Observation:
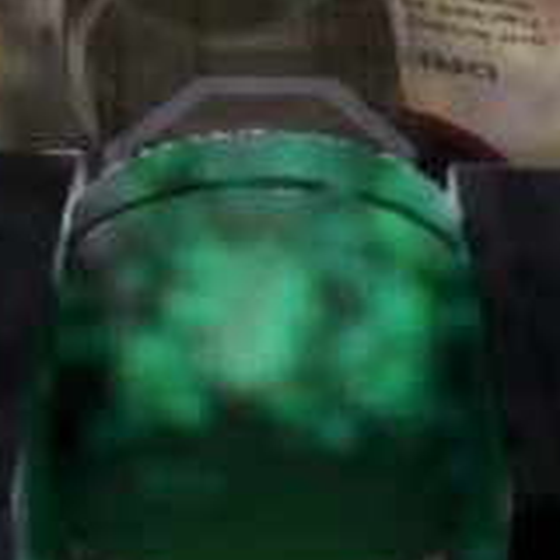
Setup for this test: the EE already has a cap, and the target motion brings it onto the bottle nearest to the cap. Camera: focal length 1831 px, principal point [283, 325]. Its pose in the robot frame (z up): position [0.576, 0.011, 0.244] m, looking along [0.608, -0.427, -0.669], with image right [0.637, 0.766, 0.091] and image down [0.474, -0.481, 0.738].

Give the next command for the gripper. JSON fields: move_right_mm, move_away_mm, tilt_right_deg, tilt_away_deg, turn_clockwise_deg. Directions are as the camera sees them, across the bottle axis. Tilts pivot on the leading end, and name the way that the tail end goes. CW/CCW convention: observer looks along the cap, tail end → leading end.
{"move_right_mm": -0.1, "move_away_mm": 0.0, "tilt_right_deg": 7, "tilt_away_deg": -11, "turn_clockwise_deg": 0}
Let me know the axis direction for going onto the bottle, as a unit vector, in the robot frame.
[0.00, 0.00, -1.00]
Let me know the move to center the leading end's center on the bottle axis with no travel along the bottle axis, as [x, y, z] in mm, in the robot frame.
[-0.1, -0.1, 0.0]
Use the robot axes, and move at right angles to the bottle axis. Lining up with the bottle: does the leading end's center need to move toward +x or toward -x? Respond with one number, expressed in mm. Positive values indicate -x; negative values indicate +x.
0.1
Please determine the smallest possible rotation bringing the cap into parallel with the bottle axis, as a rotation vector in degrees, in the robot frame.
[-11, -5, 0]
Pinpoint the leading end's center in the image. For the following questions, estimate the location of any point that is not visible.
[265, 253]
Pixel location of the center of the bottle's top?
[256, 196]
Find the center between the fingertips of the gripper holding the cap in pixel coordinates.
[265, 290]
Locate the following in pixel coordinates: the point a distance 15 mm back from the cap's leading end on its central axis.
[261, 473]
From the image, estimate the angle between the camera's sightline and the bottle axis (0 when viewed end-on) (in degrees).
44 degrees
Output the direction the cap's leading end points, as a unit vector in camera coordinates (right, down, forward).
[0.01, -0.85, 0.52]
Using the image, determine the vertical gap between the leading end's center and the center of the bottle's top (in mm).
5.1 mm
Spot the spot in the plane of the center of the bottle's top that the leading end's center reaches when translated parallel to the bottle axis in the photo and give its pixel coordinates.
[258, 196]
